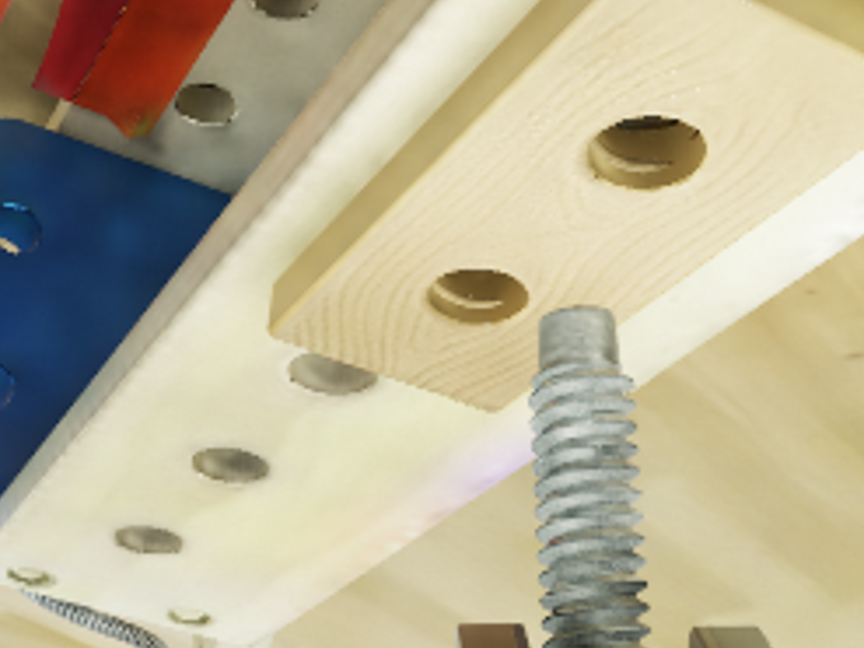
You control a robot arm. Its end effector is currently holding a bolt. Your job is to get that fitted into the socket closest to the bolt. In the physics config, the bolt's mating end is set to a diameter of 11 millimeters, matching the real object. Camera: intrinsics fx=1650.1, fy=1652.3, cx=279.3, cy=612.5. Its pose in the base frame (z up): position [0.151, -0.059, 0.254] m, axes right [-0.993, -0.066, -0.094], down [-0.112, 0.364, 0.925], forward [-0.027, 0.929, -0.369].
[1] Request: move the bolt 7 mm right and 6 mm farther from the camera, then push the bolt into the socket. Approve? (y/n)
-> No. Swing the bolt's back end 5° left and 13° closer to the camera, pivoting on its leading end. Then make that move, and push it straight in.

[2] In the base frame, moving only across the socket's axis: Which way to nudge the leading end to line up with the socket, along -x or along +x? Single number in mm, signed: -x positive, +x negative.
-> +9

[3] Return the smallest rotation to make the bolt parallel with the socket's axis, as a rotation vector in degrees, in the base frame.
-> [11, 8, 0]

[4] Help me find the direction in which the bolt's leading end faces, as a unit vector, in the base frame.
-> [0.13, -0.20, -0.97]
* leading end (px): (576, 316)
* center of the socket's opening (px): (646, 155)
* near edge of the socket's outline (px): (648, 117)
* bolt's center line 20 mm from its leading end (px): (587, 495)
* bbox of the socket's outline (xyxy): [588, 117, 707, 190]
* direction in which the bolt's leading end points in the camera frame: [-0.03, -0.98, 0.17]
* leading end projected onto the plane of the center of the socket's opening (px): (582, 126)
